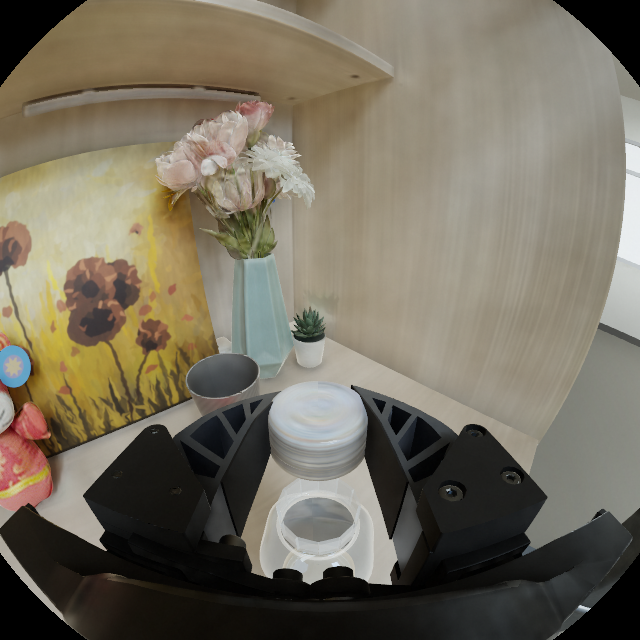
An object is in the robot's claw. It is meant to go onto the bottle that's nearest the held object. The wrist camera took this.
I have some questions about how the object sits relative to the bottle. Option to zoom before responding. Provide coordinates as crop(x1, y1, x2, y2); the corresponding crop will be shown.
crop(190, 380, 410, 600)
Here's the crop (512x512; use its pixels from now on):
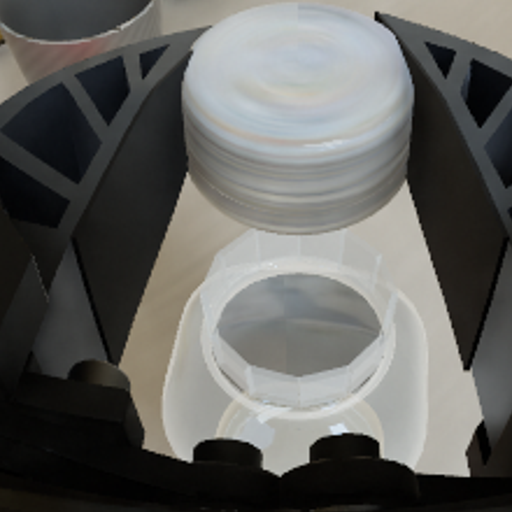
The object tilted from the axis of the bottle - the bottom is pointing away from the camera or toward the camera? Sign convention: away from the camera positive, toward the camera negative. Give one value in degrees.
-5
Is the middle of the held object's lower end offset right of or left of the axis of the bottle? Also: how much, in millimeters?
0 mm
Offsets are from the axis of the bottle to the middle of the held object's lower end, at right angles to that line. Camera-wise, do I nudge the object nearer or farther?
nearer
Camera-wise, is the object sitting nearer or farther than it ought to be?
farther
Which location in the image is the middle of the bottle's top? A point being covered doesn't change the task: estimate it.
(298, 296)
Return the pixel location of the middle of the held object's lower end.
(298, 148)
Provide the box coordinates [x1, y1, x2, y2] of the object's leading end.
[185, 78, 411, 237]
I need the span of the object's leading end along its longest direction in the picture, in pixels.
226 px
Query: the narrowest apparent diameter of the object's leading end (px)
159 px
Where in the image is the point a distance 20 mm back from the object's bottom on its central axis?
(298, 65)
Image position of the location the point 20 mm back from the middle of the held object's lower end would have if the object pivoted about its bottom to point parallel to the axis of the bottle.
(298, 72)
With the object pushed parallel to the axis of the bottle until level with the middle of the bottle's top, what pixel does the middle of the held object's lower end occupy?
(298, 199)
